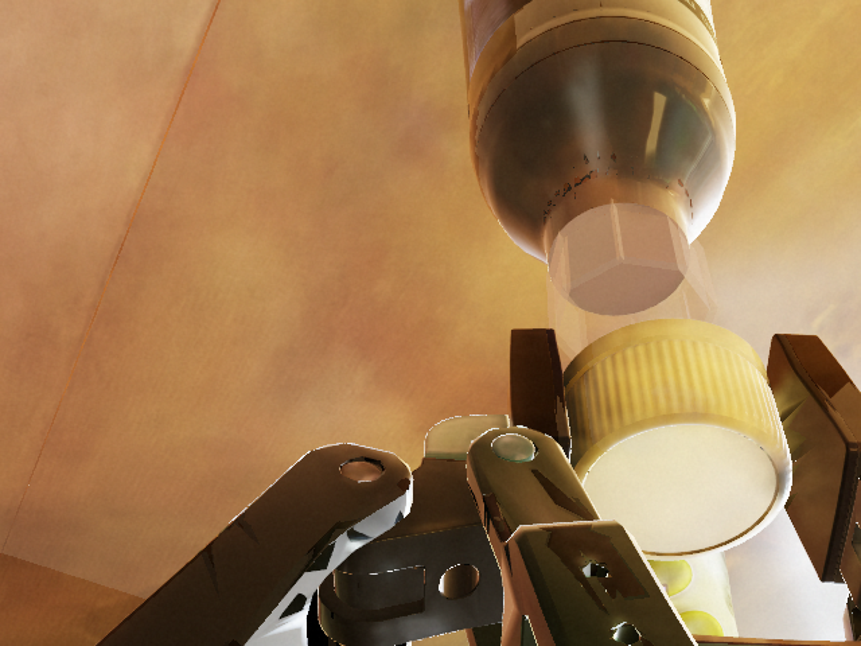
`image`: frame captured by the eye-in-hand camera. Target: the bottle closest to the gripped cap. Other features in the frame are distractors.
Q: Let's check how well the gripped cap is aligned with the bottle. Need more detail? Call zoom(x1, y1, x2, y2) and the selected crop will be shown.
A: zoom(420, 190, 840, 610)
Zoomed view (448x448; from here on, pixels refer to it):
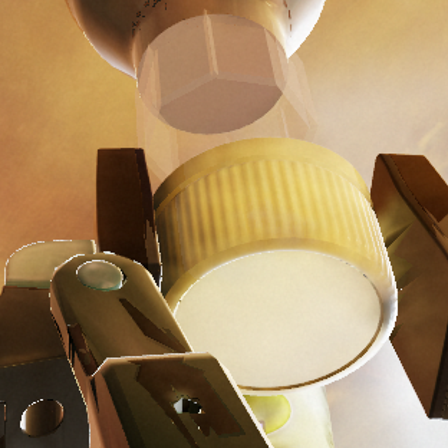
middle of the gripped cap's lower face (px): (256, 223)
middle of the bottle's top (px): (226, 141)
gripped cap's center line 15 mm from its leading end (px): (271, 299)
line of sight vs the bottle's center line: 41 degrees
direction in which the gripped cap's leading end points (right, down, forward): [0.04, -0.64, 0.77]
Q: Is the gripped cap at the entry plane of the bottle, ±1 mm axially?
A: no
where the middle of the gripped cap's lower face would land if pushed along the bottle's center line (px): (244, 155)
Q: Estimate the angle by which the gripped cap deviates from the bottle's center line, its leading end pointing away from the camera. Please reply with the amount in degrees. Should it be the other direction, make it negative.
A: 1
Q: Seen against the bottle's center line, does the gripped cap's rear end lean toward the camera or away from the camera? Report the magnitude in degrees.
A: 1 degree toward
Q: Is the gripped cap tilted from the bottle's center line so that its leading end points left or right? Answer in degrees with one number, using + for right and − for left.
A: -1
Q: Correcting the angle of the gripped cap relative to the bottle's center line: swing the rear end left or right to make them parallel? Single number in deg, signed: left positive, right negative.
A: 1
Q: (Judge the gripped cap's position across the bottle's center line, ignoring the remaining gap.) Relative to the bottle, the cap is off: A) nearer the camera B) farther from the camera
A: B
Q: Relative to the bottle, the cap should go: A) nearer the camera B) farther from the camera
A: A
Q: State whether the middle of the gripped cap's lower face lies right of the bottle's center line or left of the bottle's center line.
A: right
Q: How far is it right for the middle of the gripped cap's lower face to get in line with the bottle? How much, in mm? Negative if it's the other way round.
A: -2.5
